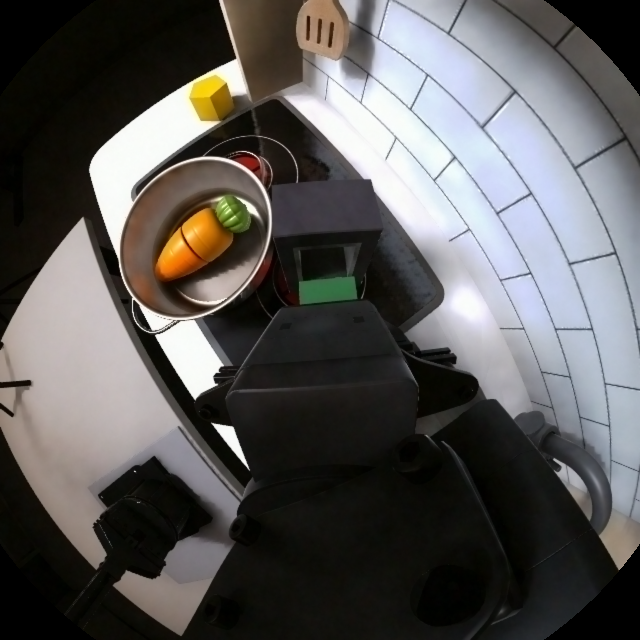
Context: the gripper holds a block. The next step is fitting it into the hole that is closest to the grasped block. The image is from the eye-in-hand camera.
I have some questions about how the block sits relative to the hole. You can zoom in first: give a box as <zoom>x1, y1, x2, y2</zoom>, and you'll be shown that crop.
<zoom>270, 220, 380, 330</zoom>
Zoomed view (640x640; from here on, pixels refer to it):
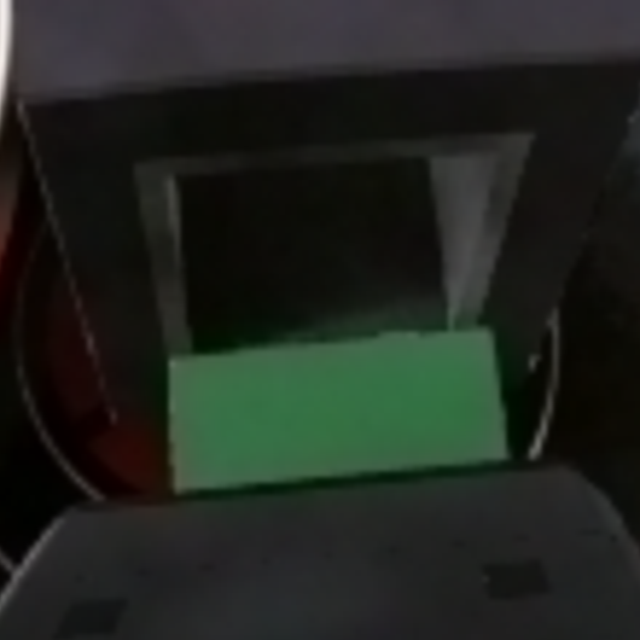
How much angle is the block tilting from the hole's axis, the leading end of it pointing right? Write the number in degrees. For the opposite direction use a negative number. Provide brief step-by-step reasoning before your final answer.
Leading end at (343, 443)
10 mm back along its center line: (352, 543)
If it were straight, that would be at (355, 549)
The difference has a component of 2.8 px left
At about 11.29 px/mm, that's 2.8 / 11.29 = 0.2 mm
Its rear end leans asin(0.2 / 10) = 1° that way, so its leading end points right
Final answer: 1
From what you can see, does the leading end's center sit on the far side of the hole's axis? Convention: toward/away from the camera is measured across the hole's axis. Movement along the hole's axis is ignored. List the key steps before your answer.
Leading end at (343, 443), hole at (327, 261)
Gap along the axis ≈ 16.2 mm
Pushed straight in, it lands at (325, 282)
Its miss has a component of 19.9 px away from the camera
Scale that way ≈ 4.47 px/mm
Offset = 19.9 / 4.47 = 4.5 mm
Final answer: Yes
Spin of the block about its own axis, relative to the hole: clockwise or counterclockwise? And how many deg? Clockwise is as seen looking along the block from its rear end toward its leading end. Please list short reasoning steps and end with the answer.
Across its leading end, its midline runs from (200, 457) to (487, 430)
Matched to the hole, that would run from (199, 451) to (486, 436)
So it's rolled about 5° counterclockwise
Final answer: Counterclockwise, 5 deg
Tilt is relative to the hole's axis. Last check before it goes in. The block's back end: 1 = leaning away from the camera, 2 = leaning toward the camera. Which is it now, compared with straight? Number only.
2
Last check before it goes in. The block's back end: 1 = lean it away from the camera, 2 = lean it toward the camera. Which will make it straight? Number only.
1
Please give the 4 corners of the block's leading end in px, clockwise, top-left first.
(168, 356), (492, 326), (483, 513), (225, 537)
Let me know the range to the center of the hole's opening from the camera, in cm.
14.4 cm
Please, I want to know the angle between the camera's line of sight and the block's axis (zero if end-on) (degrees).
63 deg
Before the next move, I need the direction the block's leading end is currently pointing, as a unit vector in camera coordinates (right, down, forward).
[-0.06, -0.92, 0.38]
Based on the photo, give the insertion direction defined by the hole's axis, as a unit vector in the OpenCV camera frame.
[-0.10, -0.97, 0.23]
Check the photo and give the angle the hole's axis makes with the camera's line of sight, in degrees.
65 deg
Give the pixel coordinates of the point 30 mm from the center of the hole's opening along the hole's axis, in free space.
(363, 579)
